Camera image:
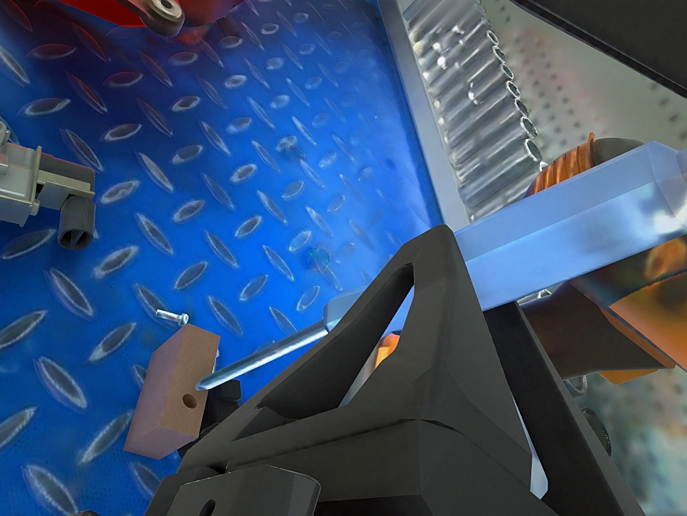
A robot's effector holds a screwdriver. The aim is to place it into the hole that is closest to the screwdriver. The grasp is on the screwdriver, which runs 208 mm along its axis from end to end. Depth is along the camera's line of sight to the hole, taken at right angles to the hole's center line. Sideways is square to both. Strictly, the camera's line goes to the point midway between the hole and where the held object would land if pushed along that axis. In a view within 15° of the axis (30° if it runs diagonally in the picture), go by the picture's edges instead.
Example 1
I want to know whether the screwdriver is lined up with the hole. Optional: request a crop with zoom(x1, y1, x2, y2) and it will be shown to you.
zoom(140, 340, 240, 440)
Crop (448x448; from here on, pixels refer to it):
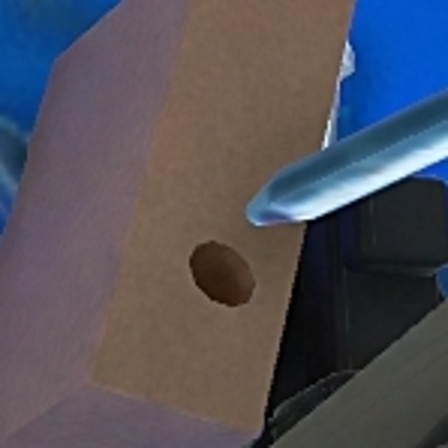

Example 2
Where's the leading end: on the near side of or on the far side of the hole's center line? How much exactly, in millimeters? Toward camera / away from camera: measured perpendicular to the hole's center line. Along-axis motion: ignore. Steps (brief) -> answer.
Leading end at (254, 214), hole at (222, 274)
Gap along the axis ≈ 6.4 mm
Pushed straight in, it lands at (224, 235)
Its miss has a component of 23.7 px to the far side
Scale that way ≈ 9.43 px/mm
Offset = 23.7 / 9.43 = 2.5 mm
Answer: Far side, 2.5 mm

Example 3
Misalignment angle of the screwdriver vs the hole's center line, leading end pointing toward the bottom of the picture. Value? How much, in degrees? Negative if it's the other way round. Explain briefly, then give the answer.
Leading end at (254, 214)
20 mm back along its center line: (363, 168)
If it were straight, that would be at (356, 143)
The difference has a component of 24.8 px toward the bottom of the picture
At about 11.05 px/mm, that's 24.8 / 11.05 = 2.2 mm
Its back end leans asin(2.2 / 20) = 6° that way, so its leading end points toward the top of the picture
Answer: -6
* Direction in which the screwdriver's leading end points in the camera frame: [-0.66, 0.36, 0.66]
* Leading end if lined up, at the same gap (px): (252, 253)
